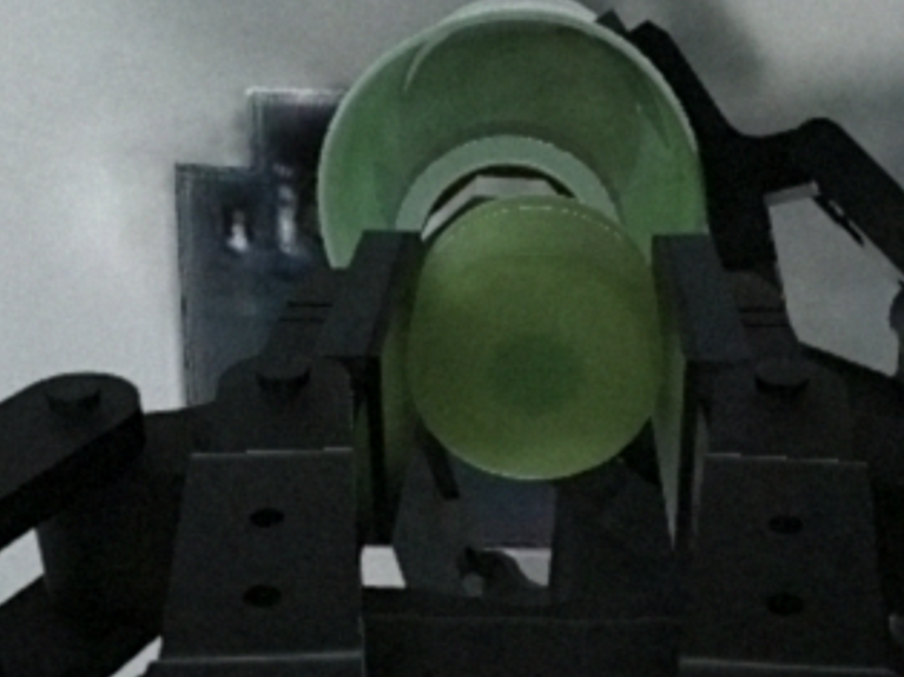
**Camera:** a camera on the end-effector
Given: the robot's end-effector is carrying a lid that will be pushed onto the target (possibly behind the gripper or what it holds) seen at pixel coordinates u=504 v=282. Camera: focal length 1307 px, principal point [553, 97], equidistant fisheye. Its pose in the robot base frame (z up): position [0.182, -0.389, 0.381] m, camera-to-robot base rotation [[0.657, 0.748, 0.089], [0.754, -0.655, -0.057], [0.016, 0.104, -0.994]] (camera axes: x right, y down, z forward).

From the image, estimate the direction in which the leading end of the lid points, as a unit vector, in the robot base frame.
[-0.12, 0.13, -0.98]
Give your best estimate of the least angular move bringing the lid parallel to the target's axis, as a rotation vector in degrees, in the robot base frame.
[-7, -7, 0]
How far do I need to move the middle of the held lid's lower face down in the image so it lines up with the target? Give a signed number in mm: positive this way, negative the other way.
-0.5
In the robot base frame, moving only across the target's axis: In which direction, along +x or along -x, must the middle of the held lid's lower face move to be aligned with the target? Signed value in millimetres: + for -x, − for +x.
3.1
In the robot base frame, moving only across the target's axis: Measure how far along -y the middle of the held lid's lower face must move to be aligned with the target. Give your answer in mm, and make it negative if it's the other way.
2.7
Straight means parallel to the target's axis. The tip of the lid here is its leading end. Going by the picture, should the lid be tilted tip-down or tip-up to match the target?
tip-down
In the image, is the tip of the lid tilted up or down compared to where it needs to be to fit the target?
up
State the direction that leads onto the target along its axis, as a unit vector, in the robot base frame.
[0.00, 0.00, -1.00]
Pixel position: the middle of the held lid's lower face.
[536, 305]
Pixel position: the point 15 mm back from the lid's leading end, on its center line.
[534, 362]
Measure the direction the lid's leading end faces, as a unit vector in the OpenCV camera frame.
[0.00, -0.28, 0.96]
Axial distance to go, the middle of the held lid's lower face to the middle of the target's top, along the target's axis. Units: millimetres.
Hard to tell when looking along the axis: probably 0 to 13 mm. A side view would settle it.
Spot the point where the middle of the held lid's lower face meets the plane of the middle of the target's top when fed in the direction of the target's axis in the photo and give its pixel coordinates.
[536, 286]
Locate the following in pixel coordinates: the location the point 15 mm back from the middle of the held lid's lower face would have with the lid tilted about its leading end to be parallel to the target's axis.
[536, 340]
